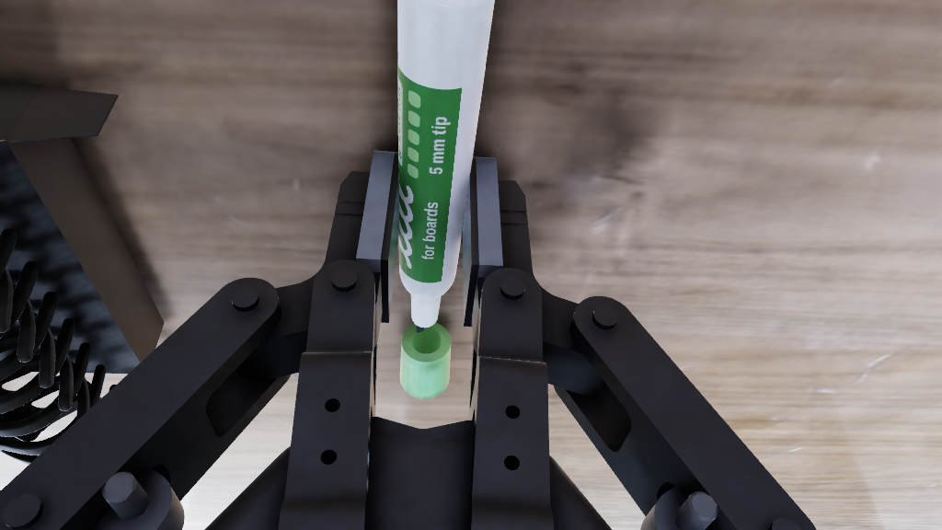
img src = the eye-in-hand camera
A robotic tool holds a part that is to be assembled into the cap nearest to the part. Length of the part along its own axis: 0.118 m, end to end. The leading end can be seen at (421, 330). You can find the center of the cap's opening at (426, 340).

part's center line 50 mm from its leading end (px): (427, 224)
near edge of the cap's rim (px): (425, 353)
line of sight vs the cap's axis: 33°
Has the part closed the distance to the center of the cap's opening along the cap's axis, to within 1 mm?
no
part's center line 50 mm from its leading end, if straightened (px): (424, 223)
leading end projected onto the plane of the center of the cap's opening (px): (420, 335)
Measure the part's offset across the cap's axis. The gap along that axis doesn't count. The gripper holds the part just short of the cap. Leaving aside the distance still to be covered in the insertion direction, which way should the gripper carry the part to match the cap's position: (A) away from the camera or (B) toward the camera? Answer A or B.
B
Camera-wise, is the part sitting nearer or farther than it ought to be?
farther
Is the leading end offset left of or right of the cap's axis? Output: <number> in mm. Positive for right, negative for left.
-1.7
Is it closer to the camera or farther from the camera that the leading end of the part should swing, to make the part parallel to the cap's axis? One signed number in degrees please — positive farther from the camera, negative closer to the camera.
0
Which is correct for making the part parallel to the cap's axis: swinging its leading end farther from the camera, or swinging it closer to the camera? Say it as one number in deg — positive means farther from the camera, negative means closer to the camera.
0
